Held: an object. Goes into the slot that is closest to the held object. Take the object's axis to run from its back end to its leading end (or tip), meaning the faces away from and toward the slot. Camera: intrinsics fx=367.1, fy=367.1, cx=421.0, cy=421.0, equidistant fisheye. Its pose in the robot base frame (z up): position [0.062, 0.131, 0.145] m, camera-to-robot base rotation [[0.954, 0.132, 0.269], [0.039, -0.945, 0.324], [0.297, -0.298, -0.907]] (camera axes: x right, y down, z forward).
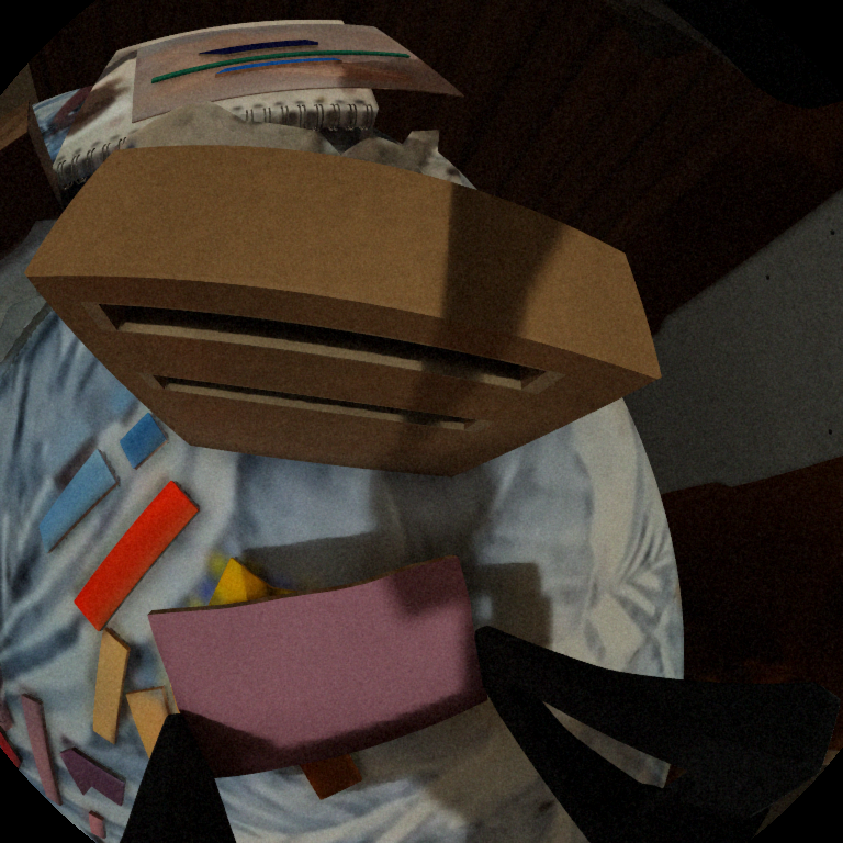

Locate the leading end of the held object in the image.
x=308, y=589
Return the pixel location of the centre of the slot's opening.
x=312, y=403
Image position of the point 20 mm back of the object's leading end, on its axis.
x=330, y=673
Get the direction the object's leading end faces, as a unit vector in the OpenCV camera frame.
[-0.18, -0.97, 0.14]
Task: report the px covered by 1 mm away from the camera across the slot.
1.6
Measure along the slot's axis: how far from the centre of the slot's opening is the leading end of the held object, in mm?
40 mm
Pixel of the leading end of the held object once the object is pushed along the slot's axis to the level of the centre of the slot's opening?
x=325, y=405
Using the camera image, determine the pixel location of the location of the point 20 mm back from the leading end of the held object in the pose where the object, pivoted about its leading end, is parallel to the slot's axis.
x=306, y=679
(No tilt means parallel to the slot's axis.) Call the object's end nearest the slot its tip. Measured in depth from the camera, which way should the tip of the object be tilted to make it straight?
Away from the camera
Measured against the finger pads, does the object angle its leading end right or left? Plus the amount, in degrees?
0 degrees
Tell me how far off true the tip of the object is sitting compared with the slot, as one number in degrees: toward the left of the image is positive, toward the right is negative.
15°
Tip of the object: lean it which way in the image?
Right
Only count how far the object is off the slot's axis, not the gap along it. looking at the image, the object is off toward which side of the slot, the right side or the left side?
the right side
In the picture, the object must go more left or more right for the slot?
More left
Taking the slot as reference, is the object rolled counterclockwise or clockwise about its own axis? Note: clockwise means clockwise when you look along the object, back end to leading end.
Clockwise
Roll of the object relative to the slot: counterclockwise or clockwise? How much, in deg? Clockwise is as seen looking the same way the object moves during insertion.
7 degrees clockwise
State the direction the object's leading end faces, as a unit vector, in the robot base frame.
[-0.26, 0.96, 0.11]
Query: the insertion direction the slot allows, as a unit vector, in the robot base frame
[0.00, 1.00, 0.00]
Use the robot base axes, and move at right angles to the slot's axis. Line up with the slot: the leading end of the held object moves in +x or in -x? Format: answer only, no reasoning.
-x
